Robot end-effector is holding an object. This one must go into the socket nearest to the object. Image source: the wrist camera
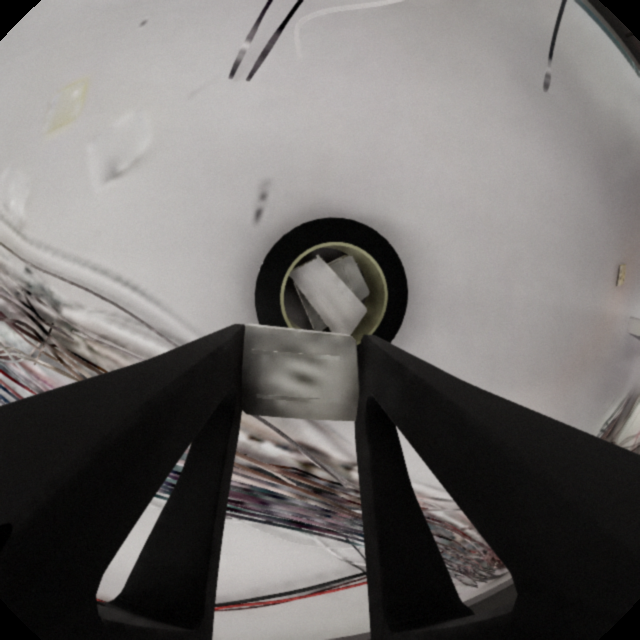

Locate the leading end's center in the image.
(301, 369)
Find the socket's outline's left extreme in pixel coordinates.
(283, 299)
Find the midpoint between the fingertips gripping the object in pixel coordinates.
(302, 353)
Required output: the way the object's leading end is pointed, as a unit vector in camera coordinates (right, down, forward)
[-0.09, -0.02, 1.00]
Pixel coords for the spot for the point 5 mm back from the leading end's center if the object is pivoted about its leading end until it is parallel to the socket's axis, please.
(303, 376)
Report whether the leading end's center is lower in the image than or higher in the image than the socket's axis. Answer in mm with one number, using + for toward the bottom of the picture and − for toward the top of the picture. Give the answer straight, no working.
13.2
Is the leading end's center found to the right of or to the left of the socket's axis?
Left
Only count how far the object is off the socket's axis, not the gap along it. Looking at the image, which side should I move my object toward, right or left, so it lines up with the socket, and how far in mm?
Right, 16.6 mm
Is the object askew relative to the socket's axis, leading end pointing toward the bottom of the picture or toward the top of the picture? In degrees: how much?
Down, 11°
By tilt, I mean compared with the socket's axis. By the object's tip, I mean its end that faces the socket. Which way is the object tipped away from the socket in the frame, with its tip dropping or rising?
dropping
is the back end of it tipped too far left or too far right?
left
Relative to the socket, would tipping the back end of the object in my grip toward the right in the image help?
Yes
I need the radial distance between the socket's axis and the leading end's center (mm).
21.2 mm
